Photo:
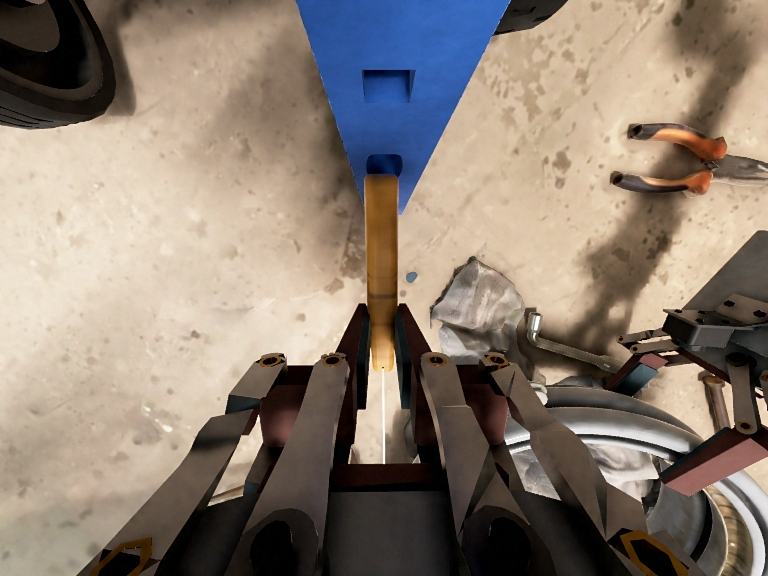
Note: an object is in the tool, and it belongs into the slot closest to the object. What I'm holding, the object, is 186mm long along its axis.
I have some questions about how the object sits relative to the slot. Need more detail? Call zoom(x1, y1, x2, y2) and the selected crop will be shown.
zoom(180, 90, 530, 440)
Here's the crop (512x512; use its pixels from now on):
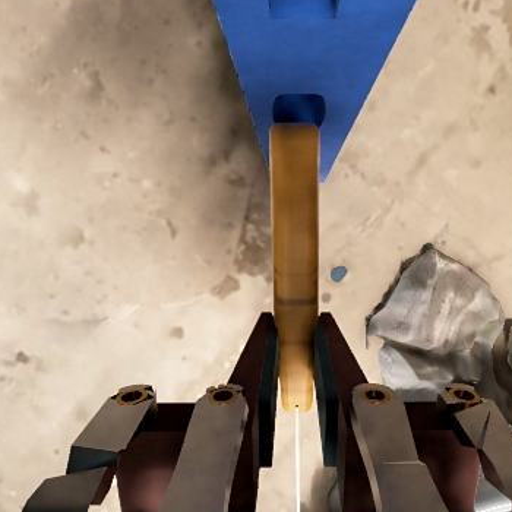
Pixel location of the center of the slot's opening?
(298,116)
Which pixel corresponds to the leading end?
(294,125)
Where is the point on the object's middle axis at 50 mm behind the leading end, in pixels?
(295,271)
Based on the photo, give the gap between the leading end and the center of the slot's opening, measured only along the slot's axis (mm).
4.2 mm
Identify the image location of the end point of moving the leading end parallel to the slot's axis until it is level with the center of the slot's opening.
(294,112)
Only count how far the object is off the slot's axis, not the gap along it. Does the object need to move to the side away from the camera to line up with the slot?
Yes
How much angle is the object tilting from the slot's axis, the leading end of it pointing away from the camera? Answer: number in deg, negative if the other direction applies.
-6
